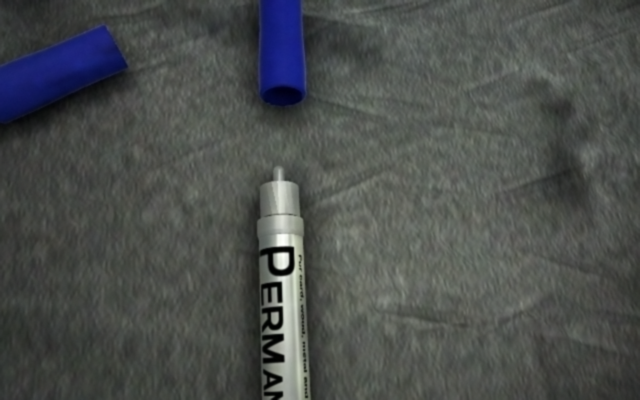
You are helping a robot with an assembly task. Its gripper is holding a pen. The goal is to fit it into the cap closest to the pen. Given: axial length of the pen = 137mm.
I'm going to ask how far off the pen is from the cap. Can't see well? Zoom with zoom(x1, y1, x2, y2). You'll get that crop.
zoom(100, 10, 400, 310)
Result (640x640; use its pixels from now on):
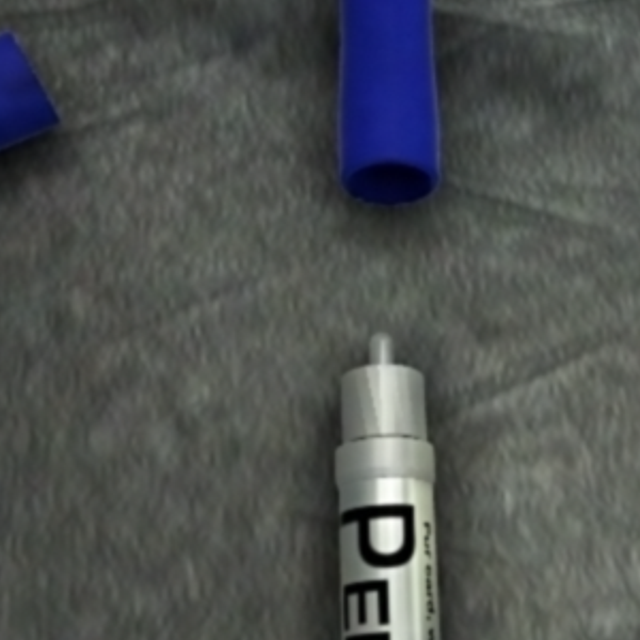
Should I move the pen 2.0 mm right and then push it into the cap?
No. Tilt the pen's tail end 3.1 degrees away from the camera, pivoting on its leading end. Then make that move, and push it straight in.
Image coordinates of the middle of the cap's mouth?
(389, 184)
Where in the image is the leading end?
(380, 333)
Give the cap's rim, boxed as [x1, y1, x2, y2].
[346, 163, 433, 204]
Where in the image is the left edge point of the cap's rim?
(346, 184)
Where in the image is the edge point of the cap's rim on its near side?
(389, 162)
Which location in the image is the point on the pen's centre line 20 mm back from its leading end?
(385, 454)
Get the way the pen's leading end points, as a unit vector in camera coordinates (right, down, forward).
[-0.06, -0.95, 0.31]
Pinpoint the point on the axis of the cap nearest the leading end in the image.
(393, 332)
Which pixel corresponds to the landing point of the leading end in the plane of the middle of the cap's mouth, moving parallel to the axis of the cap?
(378, 184)
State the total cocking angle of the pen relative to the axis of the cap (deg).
3.2
